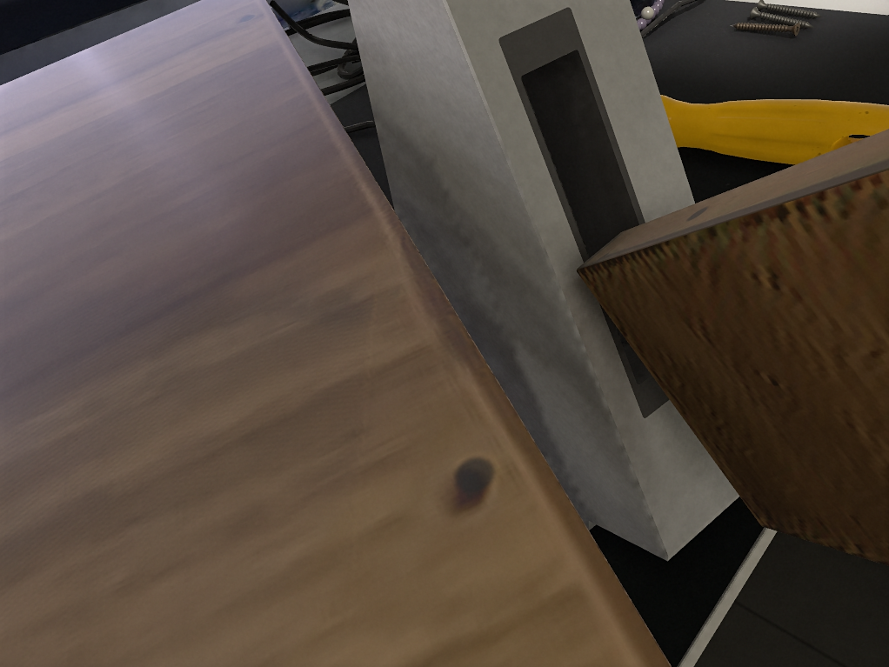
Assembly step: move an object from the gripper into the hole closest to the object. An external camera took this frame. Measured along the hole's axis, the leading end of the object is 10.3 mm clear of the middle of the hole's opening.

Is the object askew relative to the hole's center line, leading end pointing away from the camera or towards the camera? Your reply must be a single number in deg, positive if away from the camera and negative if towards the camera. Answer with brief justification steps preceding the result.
If it were straight, the object would be seen about 48° from end-on
It's seen about 34° from end-on
Its back end leans 48 - 34 = 14° towards the camera, so its leading end points away from the camera
Answer: +14
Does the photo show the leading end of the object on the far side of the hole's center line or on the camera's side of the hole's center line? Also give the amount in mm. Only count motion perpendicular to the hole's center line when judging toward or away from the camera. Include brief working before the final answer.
Leading end at (692, 381), hole at (609, 226)
Gap along the axis ≈ 10.3 mm
Pushed straight in, it lands at (655, 374)
Its miss has a component of 59.4 px away from the camera
Scale that way ≈ 3.7 px/mm
Offset = 59.4 / 3.7 = 16.1 mm
Answer: 16.1 mm to the far side
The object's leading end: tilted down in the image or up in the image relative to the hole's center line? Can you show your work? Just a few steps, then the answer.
Leading end at (692, 381)
30 mm back along its center line: (805, 384)
If it were straight, that would be at (835, 410)
The difference has a component of 24.7 px up in the image
At about 6.21 px/mm, that's 24.7 / 6.21 = 4.0 mm
Its back end leans asin(4.0 / 30) = 8° that way, so its leading end points down in the image
Answer: Down
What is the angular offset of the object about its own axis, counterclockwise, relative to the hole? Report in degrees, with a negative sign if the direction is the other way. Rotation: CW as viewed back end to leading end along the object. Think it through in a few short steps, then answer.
Across its leading end, its midline runs from (598, 250) to (781, 505)
Matched to the hole, that would run from (616, 237) to (765, 520)
So it's rolled about 8° counterclockwise
Answer: +8
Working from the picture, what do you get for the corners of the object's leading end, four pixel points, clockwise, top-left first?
(574, 270), (621, 231), (802, 485), (761, 527)
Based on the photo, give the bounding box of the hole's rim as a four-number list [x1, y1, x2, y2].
[520, 48, 683, 385]
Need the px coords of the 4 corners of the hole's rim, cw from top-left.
(520, 76), (577, 48), (683, 351), (637, 385)
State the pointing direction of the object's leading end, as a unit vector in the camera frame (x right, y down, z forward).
[-0.25, 0.05, 0.97]
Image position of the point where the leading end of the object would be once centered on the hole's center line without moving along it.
(646, 223)
